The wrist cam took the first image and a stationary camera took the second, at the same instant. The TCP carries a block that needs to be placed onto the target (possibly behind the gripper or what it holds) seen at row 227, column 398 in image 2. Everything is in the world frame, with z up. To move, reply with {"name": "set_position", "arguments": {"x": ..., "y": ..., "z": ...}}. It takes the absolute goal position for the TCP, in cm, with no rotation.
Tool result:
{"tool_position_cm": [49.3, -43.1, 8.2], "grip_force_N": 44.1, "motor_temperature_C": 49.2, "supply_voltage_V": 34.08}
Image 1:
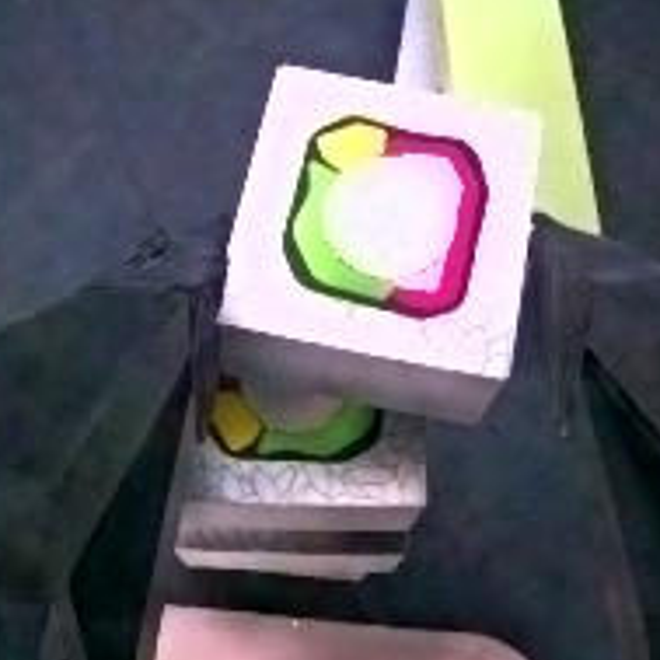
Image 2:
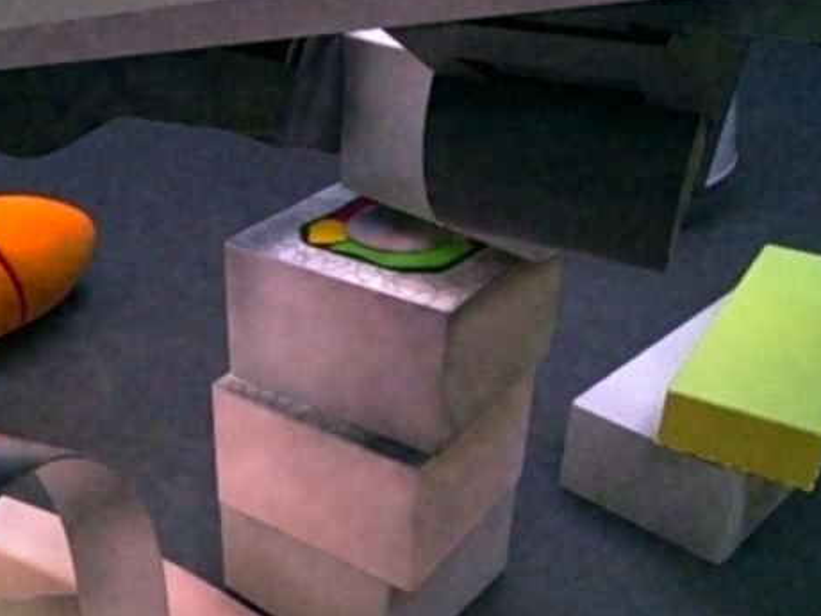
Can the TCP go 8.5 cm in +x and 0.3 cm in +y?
{"name": "set_position", "arguments": {"x": 57.8, "y": -42.8, "z": 8.2}}

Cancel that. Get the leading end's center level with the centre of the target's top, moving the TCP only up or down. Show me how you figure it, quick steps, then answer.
Now at [49.3, -43.1, 8.2]
Move by [0.0, 0.0, -0.4]
x: 49.3 + 0.0 = 49.3
y: -43.1 + 0.0 = -43.1
z: 8.2 - 0.4 = 7.8
Answer: {"name": "set_position", "arguments": {"x": 49.3, "y": -43.1, "z": 7.8}}
